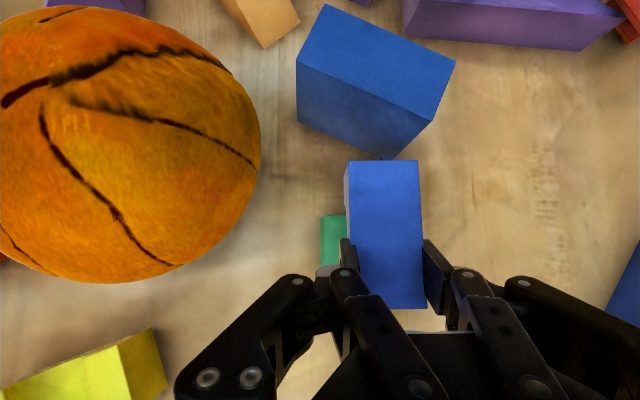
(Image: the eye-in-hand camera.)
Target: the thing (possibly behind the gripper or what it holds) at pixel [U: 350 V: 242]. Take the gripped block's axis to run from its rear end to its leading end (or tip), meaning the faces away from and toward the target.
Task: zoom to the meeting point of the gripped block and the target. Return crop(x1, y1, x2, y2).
crop(270, 160, 470, 360)
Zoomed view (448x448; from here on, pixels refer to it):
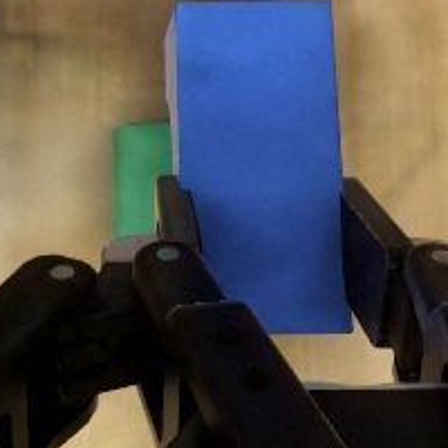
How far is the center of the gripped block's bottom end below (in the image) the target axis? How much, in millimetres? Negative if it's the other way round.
-4.4
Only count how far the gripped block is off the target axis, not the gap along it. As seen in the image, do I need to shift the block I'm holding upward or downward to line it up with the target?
downward
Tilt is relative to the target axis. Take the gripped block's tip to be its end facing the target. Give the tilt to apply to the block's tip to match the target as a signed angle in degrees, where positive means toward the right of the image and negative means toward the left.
-4°
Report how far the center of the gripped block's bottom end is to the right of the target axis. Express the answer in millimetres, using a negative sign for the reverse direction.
14.2
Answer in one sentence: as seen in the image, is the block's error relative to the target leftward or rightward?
Its error is rightward.
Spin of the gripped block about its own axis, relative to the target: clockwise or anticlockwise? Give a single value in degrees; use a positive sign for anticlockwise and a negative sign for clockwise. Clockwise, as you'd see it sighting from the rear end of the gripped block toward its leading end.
1
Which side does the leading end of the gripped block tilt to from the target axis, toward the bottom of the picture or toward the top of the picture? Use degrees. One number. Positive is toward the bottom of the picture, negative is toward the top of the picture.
0
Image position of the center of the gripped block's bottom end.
(233, 168)
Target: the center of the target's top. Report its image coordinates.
(180, 184)
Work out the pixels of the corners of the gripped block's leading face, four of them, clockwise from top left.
(163, 38), (291, 36), (306, 306), (171, 308)
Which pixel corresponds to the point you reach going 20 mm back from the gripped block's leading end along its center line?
(246, 165)
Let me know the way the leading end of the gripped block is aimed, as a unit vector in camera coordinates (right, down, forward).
[0.00, 0.15, 0.99]
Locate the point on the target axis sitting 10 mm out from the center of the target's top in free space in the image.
(185, 183)
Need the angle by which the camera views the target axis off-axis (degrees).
9°
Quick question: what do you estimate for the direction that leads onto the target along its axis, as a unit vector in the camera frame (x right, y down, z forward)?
[-0.06, 0.16, 0.99]
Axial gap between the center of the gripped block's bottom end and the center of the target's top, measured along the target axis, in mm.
Hard to tell when looking along the axis: probably 0 to 12 mm. A look from the side would settle it.
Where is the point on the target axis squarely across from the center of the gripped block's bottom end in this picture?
(182, 184)
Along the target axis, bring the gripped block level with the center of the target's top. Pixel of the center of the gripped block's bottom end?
(229, 169)
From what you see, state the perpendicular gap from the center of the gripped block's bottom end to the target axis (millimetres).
14.9 mm
